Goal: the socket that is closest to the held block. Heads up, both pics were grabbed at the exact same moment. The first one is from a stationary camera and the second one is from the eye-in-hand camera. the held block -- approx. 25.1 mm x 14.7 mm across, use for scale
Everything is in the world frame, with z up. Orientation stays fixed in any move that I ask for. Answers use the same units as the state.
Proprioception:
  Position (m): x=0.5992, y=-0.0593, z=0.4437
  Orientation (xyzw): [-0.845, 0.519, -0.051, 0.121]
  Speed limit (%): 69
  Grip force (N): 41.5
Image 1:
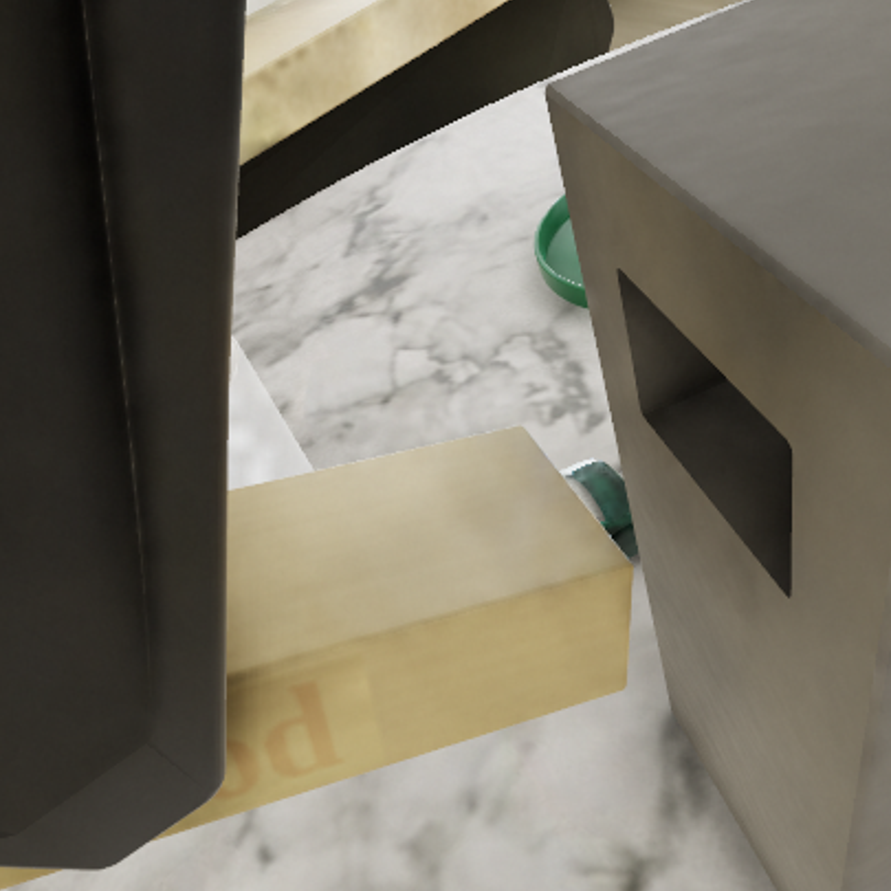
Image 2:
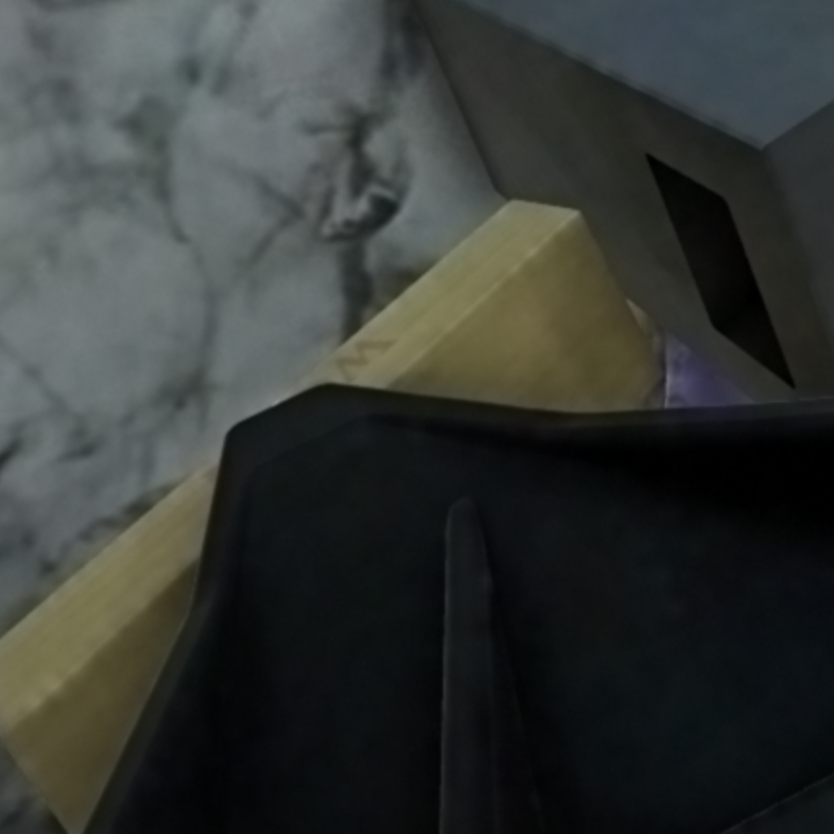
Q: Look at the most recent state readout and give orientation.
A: [-0.845, 0.519, -0.051, 0.121]
